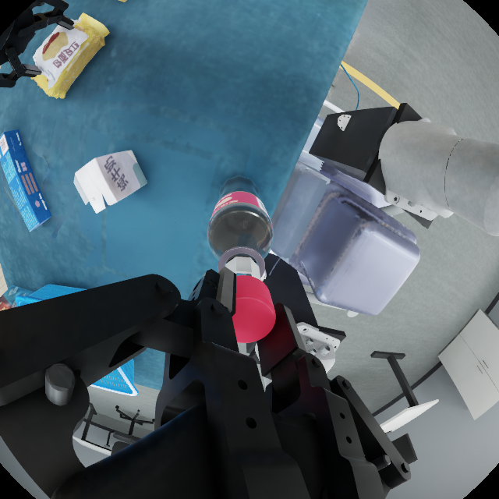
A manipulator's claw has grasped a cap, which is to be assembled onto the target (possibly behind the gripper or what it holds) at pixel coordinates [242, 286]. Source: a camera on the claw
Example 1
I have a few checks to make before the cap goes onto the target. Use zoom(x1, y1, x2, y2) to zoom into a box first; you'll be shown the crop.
zoom(170, 220, 300, 350)
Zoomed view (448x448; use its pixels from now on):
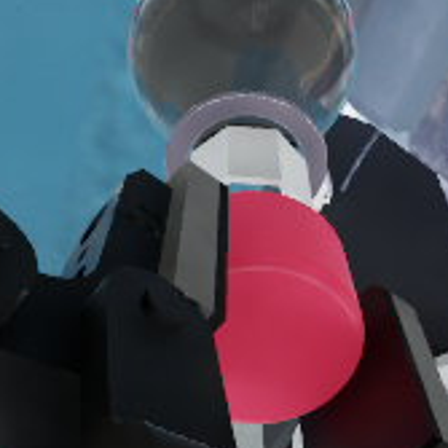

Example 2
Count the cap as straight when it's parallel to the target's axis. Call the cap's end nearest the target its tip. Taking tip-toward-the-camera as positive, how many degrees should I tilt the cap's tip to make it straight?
9.9 degrees

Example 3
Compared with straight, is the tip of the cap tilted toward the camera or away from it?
The tip is tilted 9.9° away from the camera.

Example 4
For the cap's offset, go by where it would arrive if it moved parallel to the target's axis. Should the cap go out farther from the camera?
Yes

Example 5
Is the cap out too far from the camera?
No
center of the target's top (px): x=248, y=229
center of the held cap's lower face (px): x=252, y=275
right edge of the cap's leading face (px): x=346, y=270
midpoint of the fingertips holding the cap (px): x=264, y=302
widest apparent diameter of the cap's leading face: 187 px
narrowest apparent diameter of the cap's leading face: 158 px
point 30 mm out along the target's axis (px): x=253, y=346
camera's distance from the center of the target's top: 14.5 cm
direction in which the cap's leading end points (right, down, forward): [-0.06, -0.32, 0.95]
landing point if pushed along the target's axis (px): x=249, y=202
